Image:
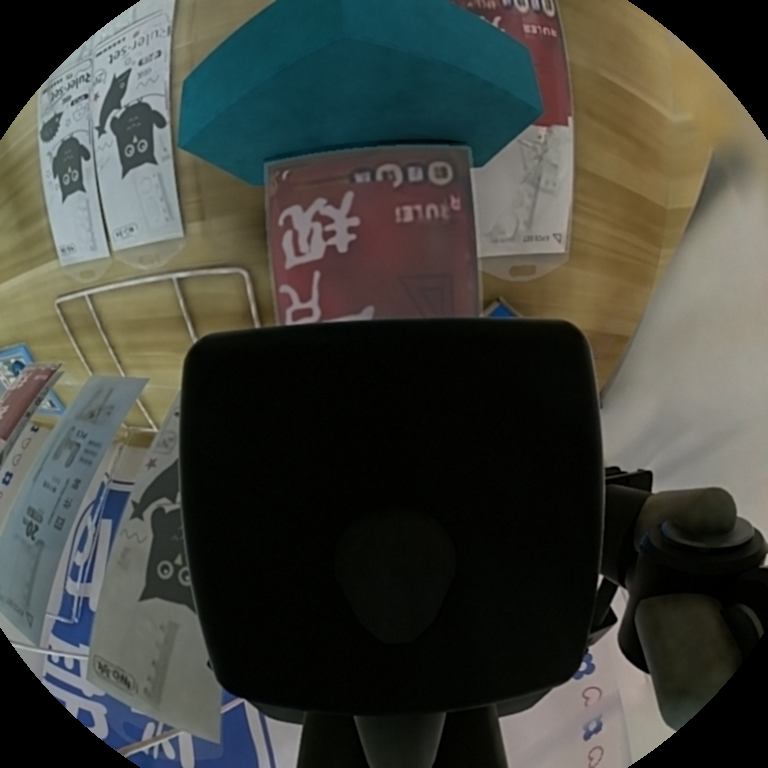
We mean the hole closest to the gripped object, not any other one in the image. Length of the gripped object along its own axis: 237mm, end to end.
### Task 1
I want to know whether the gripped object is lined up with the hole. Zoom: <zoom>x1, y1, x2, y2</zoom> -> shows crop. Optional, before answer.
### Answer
<zoom>180, 0, 570, 390</zoom>
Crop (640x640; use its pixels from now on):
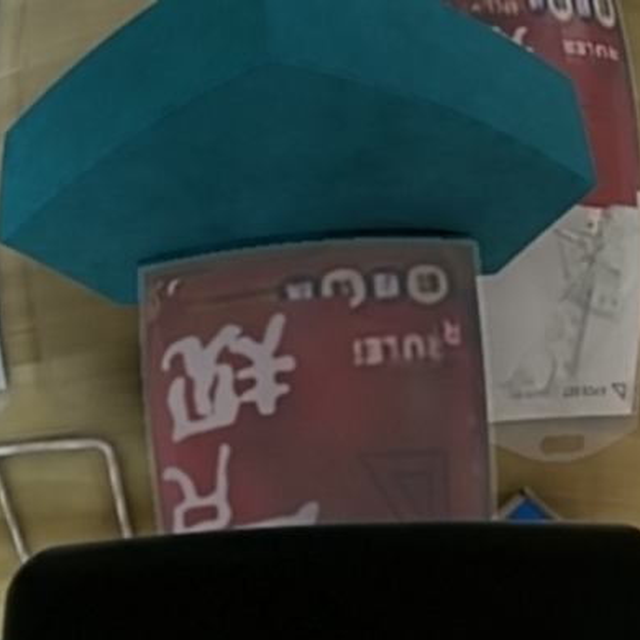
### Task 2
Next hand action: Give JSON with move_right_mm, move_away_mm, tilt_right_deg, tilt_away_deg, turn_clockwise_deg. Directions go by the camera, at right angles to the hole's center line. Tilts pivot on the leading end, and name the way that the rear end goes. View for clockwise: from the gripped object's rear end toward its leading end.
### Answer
{"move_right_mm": -1.6, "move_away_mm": 0.3, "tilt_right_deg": 0, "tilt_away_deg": 3, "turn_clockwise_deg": 0}
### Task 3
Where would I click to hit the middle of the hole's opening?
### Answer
(298, 235)
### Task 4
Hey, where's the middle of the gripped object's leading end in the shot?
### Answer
(305, 240)
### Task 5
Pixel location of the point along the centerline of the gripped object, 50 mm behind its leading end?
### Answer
(321, 434)
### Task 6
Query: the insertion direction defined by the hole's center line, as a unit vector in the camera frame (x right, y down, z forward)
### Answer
[-0.07, -0.93, -0.36]
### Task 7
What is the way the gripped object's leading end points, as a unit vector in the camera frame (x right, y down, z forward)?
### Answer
[-0.08, -0.95, -0.31]
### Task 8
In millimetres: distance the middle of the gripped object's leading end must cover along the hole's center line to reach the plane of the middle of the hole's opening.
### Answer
2 mm
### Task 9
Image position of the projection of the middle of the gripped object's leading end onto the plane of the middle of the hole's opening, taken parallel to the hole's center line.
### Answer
(305, 235)
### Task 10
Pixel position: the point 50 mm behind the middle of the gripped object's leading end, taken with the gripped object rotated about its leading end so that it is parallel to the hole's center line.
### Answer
(320, 434)
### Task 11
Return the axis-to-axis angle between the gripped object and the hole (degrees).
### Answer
3.1°
